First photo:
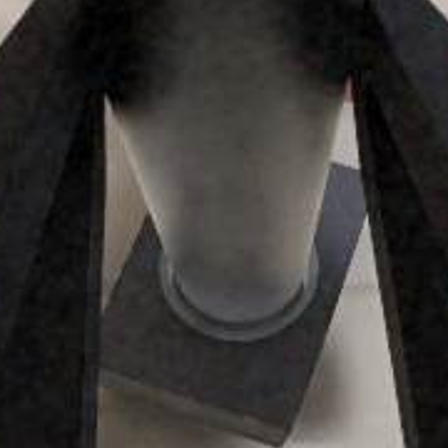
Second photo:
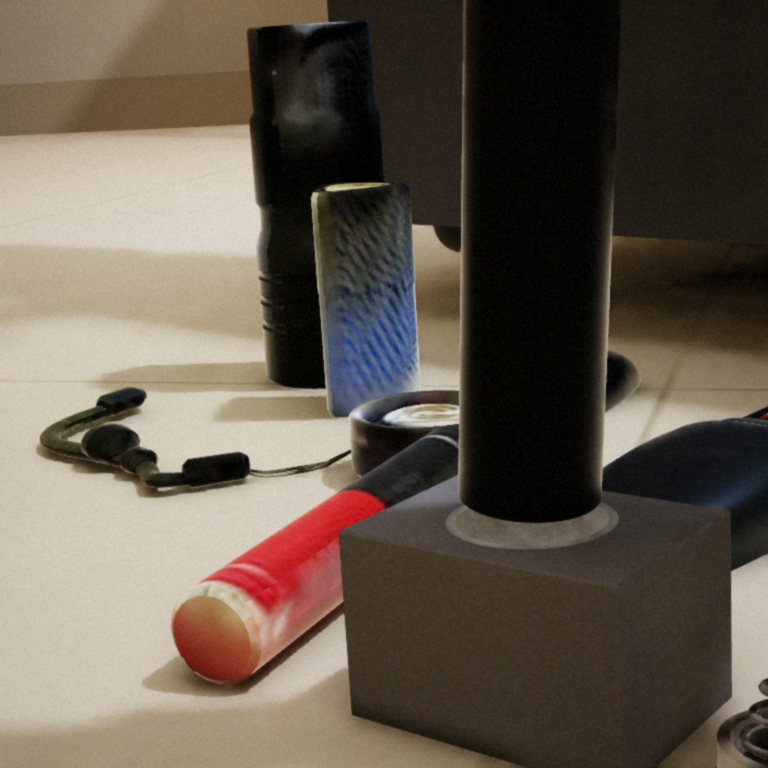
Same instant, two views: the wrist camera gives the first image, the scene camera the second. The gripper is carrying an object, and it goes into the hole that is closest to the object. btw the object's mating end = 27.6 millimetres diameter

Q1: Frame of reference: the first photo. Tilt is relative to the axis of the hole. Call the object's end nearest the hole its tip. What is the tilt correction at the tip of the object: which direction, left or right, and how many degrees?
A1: Left, 2°
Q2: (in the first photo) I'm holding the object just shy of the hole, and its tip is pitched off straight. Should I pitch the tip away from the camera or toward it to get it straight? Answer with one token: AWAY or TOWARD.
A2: TOWARD
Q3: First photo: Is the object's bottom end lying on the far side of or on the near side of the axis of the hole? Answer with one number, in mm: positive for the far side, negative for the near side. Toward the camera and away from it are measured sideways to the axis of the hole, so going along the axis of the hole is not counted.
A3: 0.3
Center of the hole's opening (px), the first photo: (238,266)
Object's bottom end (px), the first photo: (240,259)
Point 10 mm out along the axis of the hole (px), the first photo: (239,253)
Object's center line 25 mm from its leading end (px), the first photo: (238,232)
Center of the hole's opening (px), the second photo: (531,519)
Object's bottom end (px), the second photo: (529,497)
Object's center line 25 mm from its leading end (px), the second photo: (532,373)
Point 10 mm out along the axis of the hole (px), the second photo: (529,470)
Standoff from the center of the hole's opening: 4.4 mm
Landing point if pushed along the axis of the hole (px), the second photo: (530,518)
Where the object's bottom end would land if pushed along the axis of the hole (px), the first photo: (239,264)
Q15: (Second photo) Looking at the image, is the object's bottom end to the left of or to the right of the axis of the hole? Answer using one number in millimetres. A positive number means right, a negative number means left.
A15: -0.2
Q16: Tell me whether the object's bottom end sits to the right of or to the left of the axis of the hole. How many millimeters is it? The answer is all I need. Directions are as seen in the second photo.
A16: 0.2 mm left
